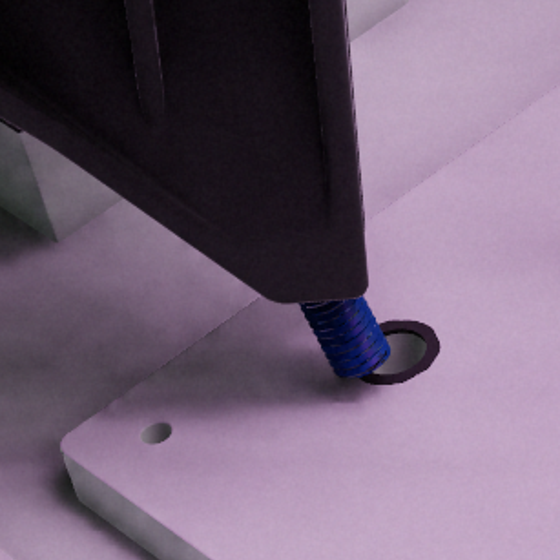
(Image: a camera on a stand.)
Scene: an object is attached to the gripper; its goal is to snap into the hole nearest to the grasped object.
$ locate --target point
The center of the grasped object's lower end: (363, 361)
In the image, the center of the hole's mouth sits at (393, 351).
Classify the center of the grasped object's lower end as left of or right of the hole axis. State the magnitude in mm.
4.1 mm left

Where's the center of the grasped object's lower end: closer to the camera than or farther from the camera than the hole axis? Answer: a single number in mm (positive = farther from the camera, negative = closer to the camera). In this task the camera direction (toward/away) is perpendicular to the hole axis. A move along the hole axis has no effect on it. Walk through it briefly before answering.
Bottom at (363, 361), hole at (393, 351)
Gap along the axis ≈ 4.0 mm
Pushed straight in, it lands at (369, 384)
Its miss has a component of 24.5 px closer to the camera
Scale that way ≈ 4.99 px/mm
Offset = 24.5 / 4.99 = 4.9 mm
So: -4.9

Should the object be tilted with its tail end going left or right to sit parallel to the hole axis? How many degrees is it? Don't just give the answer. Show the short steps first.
Bottom at (363, 361)
10 mm back along its center line: (330, 300)
If it were straight, that would be at (345, 302)
The difference has a component of 13.3 px left
At about 7.92 px/mm, that's 13.3 / 7.92 = 1.7 mm
Its tail end leans asin(1.7 / 10) = 10° that way, so its bottom points right
So: 10 degrees right

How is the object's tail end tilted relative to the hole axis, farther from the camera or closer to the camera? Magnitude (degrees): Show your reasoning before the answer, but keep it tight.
If it were straight, the object would be seen about 50° from end-on
It's seen about 61° from end-on
Its tail end leans 61 - 50 = 11° farther from the camera, so its bottom points closer to the camera
So: 11 degrees farther
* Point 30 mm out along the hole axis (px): (341, 173)
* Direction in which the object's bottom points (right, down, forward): [0.41, 0.80, 0.44]
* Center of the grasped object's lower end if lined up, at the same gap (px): (386, 328)
